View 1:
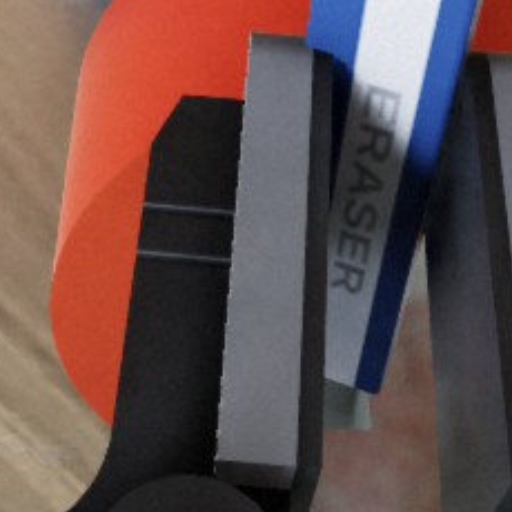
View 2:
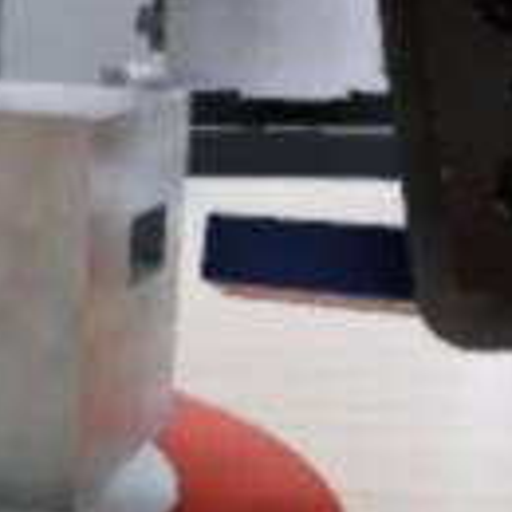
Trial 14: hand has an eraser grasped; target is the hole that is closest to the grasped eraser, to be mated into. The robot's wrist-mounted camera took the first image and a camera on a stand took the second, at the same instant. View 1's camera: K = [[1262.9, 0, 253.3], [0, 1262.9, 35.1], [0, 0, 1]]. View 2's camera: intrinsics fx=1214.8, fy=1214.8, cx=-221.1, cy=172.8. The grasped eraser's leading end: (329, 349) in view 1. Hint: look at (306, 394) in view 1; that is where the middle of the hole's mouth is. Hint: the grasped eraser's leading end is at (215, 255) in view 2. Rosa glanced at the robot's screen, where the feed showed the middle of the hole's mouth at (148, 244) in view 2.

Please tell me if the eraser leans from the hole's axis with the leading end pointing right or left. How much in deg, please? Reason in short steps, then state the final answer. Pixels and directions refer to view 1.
Leading end at (329, 349)
30 mm back along its center line: (369, 148)
If it were straight, that would be at (370, 139)
The difference has a component of 0.0 px left
At about 11.48 px/mm, that's 0.0 / 11.48 = 0.0 mm
Its back end leans asin(0.0 / 30) = 0° that way
Final answer: 0°
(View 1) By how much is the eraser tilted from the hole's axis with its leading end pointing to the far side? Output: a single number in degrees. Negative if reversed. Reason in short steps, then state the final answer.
Leading end at (329, 349)
30 mm back along its center line: (369, 148)
If it were straight, that would be at (370, 139)
The difference has a component of 9.0 px to the near side
At about 7.8 px/mm, that's 9.0 / 7.8 = 1.2 mm
Its back end leans asin(1.2 / 30) = 2° that way, so its leading end points to the far side
Final answer: +2
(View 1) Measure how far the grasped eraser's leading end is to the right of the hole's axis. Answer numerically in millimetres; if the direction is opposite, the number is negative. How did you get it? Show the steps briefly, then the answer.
Leading end at (329, 349), hole at (306, 394)
Gap along the axis ≈ 7.8 mm
Pushed straight in, it lands at (320, 395)
Its miss has a component of 14.2 px right
Scale that way ≈ 9.42 px/mm
Offset = 14.2 / 9.42 = 1.5 mm
Final answer: +1.5
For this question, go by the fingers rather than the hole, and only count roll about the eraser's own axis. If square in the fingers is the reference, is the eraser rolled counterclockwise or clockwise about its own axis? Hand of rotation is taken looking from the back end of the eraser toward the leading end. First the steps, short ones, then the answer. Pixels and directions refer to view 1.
Across its leading end, its midline runs from (273, 329) to (387, 370)
Square in the fingers, that would run from (269, 345) to (389, 354)
So it's rolled about 18° clockwise
Final answer: clockwise
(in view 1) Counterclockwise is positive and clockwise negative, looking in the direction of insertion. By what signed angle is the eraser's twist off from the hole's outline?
-21°
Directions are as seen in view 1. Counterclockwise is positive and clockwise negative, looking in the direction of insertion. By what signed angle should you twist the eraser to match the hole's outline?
+21°
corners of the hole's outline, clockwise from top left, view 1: (244, 359), (365, 364), (371, 430), (244, 425)
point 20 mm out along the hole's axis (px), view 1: (329, 271)
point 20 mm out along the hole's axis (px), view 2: (337, 268)
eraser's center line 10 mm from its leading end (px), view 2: (313, 264)
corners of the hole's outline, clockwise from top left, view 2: (131, 217), (167, 200), (163, 268), (127, 290)
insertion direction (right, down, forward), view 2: [-0.83, -0.09, 0.55]
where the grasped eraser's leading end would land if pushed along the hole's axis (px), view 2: (143, 246)
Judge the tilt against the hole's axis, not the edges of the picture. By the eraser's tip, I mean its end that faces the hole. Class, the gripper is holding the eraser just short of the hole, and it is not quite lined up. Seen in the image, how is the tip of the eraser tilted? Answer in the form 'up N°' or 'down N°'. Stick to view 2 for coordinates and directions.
down 2°
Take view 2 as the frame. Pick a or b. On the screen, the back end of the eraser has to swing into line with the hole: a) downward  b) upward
a
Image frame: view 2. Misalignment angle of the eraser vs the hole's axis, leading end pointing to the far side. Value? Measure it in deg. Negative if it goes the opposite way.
0
